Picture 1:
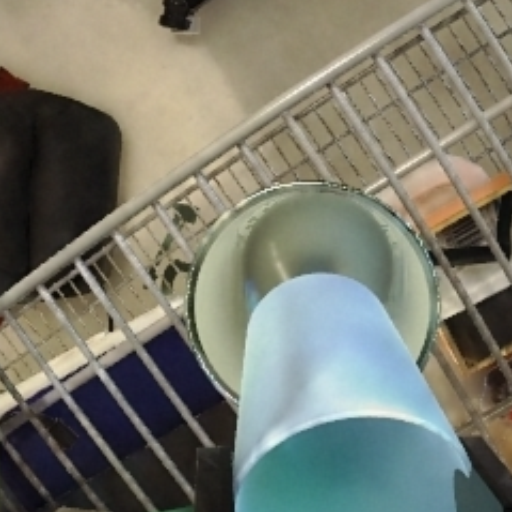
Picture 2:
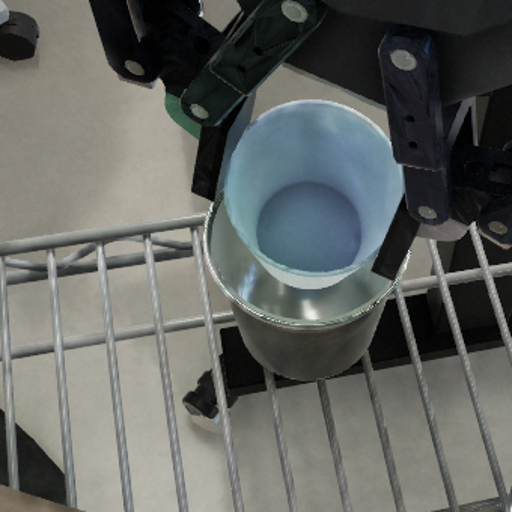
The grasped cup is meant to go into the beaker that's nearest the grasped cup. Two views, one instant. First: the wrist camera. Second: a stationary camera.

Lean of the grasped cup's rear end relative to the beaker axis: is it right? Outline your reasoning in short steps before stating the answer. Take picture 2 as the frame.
Leading end at [309, 233]
50 mm back along its center line: [315, 196]
If it were straight, that would be at [309, 150]
The difference has a component of 5.5 px right
At about 3.28 px/mm, that's 5.5 / 3.28 = 1.7 mm
Its rear end leans asin(1.7 / 50) = 2° that way, so its leading end points left
So: yes

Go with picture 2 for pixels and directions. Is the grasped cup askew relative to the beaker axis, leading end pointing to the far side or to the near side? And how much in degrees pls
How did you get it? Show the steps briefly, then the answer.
Leading end at [309, 233]
50 mm back along its center line: [315, 196]
If it were straight, that would be at [309, 150]
The difference has a component of 41.7 px to the near side
At about 2.7 px/mm, that's 41.7 / 2.7 = 15.4 mm
Its rear end leans asin(15.4 / 50) = 18° that way, so its leading end points to the far side
So: 18° to the far side

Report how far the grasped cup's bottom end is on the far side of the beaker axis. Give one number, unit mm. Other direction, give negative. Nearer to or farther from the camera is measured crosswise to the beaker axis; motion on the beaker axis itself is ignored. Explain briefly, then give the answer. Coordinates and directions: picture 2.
Picture 2: leading end at [309, 233], beaker at [308, 233]
Picture 1: leading end at [317, 334], beaker at [311, 311]
Let g be the gap along the axis, d the offset away from picture 2's camera, and s the offset to the right in picture 2
s ≈ 0.2 mm
In picture 2 it looks -0.2 mm out along the axis: 0.52 g + 0.86 d = -0.2
In picture 1 it looks 6.0 mm out along the axis: 0.26 g - 0.84 d - 0.47 s = 6.0
Solving: g = 7.7 mm, d = -4.9 mm
So: -4.9
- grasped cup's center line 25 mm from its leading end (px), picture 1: [329, 387]
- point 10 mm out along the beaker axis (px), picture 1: [310, 320]
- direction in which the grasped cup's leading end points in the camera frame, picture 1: [-0.04, -0.54, 0.84]
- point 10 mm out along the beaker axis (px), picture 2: [308, 218]
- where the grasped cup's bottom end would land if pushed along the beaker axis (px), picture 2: [309, 244]
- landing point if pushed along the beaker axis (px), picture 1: [318, 326]

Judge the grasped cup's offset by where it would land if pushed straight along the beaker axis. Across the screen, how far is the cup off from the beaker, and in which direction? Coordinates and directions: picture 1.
2.5 mm to the right

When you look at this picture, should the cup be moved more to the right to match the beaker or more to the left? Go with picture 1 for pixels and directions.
left
